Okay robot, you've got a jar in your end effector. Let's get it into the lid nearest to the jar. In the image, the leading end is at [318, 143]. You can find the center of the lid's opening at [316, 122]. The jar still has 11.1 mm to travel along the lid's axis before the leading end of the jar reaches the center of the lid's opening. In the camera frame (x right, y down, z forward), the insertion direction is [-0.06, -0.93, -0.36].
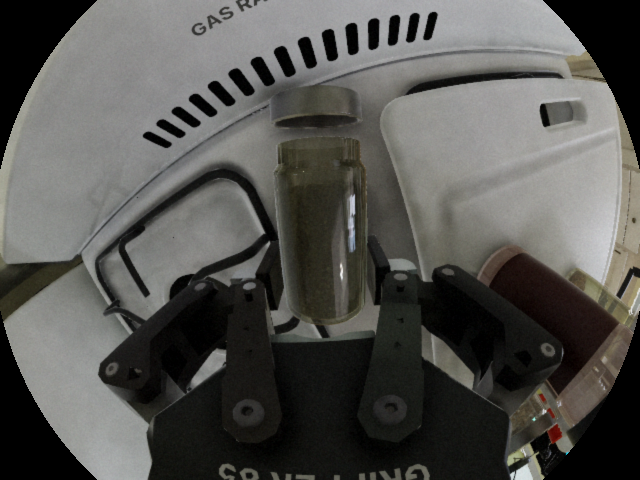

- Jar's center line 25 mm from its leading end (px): [320, 193]
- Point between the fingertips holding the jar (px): [324, 251]
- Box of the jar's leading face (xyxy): [276, 135, 359, 149]
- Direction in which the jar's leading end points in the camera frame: [-0.05, -0.96, -0.27]
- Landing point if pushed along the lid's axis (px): [316, 121]
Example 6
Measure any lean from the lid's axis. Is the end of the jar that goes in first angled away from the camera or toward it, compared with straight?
away
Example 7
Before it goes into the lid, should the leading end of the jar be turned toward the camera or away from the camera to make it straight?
toward
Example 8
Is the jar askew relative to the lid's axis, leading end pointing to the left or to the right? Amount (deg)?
0 deg
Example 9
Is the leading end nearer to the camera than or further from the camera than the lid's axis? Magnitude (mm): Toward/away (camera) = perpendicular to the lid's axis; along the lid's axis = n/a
Unclear from this view: somewhere between 8.0 mm nearer and 6.0 mm further. A closer look or another angle would help.
